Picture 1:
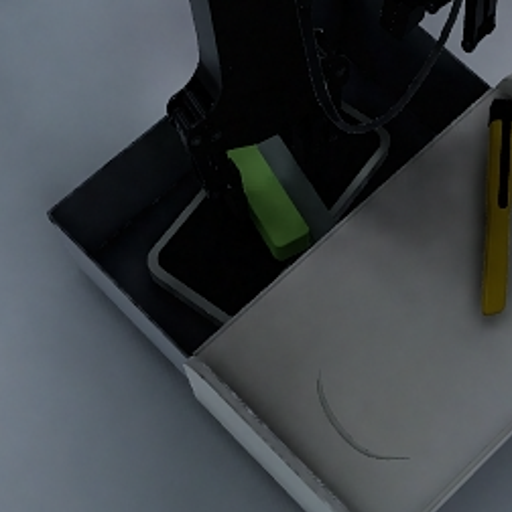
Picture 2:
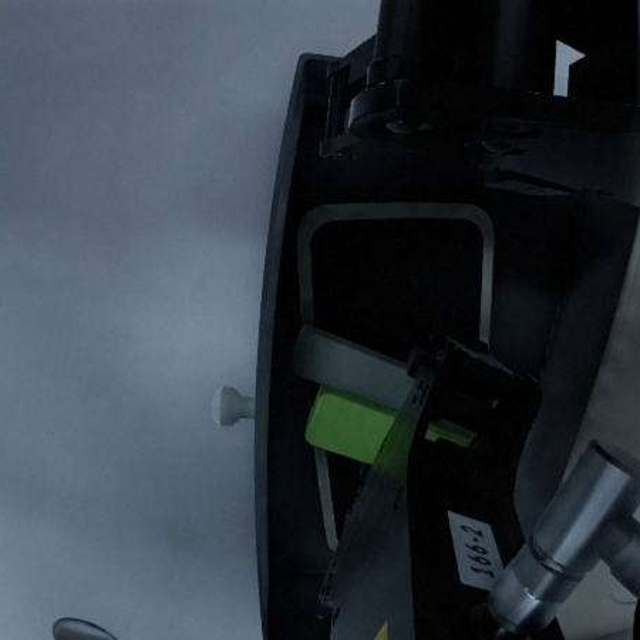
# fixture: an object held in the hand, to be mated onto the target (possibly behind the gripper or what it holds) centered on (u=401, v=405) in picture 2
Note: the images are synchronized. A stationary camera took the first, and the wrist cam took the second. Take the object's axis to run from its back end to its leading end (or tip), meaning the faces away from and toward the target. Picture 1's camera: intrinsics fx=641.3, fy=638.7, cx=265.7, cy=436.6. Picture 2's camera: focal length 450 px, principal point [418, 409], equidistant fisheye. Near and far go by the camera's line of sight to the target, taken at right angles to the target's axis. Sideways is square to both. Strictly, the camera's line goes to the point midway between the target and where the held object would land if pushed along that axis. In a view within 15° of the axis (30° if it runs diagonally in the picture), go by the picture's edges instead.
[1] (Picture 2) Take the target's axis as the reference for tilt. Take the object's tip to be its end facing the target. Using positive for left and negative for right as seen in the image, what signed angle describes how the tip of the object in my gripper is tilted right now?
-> -4°
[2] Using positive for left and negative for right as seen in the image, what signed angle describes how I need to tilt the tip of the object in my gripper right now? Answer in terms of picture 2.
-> 4°
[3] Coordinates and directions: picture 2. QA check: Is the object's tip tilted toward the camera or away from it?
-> The tip is tilted 4° away from the camera.
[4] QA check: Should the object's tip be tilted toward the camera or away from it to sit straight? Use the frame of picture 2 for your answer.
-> The tip should be tilted 4° toward the camera.
